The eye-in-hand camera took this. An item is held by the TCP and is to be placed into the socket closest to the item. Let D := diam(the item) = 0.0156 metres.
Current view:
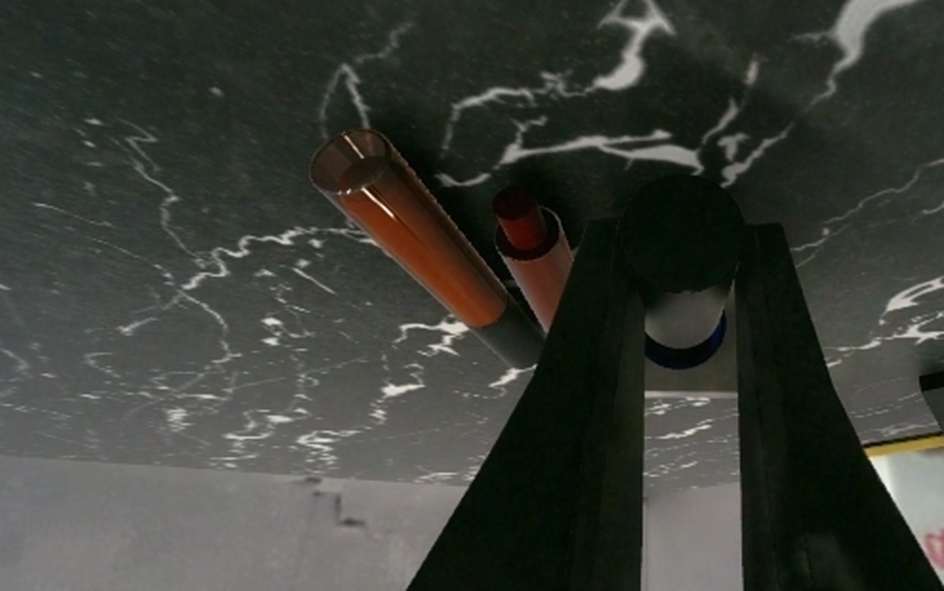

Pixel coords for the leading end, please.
[679, 308]
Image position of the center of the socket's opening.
[678, 321]
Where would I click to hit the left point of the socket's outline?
[637, 321]
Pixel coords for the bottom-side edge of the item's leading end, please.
[679, 349]
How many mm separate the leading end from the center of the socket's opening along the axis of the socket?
Can't tell exactly from nearly end-on: about 9 to 22 mm. A look from the side would settle it.
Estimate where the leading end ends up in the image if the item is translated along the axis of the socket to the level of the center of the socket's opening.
[678, 322]
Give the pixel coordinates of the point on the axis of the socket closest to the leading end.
[680, 307]
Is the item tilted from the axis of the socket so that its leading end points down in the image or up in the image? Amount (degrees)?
Down, 3 deg
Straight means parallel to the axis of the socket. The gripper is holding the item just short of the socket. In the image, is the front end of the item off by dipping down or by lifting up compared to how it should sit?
down
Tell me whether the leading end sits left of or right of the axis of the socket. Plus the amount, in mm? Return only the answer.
Left, 0.1 mm
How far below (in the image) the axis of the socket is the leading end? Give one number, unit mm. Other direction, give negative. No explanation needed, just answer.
0.1
